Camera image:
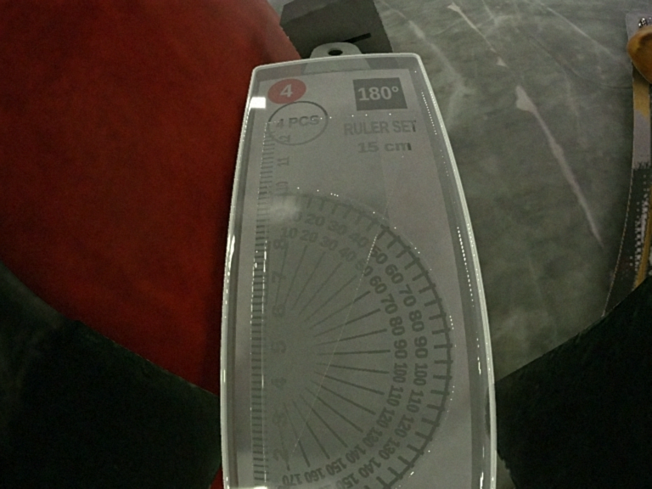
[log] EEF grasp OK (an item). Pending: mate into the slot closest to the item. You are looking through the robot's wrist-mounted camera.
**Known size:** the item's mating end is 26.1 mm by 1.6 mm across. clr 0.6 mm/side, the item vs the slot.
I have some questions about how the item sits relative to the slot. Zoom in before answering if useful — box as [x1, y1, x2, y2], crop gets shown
[200, 0, 450, 250]
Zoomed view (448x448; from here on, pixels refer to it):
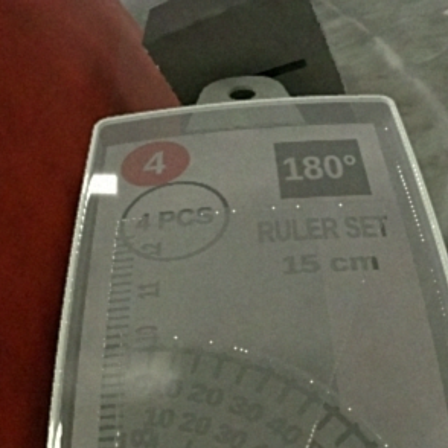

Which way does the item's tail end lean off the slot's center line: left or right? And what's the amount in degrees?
0°

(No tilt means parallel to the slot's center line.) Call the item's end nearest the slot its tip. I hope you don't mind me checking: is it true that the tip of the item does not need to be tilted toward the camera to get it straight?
Yes

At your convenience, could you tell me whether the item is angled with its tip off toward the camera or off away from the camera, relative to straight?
Toward

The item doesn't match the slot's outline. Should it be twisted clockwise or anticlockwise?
anticlockwise

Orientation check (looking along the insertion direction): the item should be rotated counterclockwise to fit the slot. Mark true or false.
True

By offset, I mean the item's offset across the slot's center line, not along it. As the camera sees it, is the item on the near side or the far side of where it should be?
the near side

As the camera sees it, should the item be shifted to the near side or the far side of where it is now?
the far side

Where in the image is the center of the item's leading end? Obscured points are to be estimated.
[241, 78]

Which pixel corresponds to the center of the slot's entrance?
[257, 78]

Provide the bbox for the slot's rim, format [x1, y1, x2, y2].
[208, 57, 307, 98]

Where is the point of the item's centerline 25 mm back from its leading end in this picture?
[245, 133]

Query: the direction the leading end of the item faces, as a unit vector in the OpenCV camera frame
[-0.02, -0.93, 0.38]

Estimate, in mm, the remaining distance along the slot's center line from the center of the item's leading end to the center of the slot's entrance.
3 mm

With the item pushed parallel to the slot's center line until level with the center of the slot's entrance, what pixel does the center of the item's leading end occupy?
[241, 72]

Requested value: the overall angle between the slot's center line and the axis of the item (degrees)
2

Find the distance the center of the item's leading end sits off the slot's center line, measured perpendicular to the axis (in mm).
5
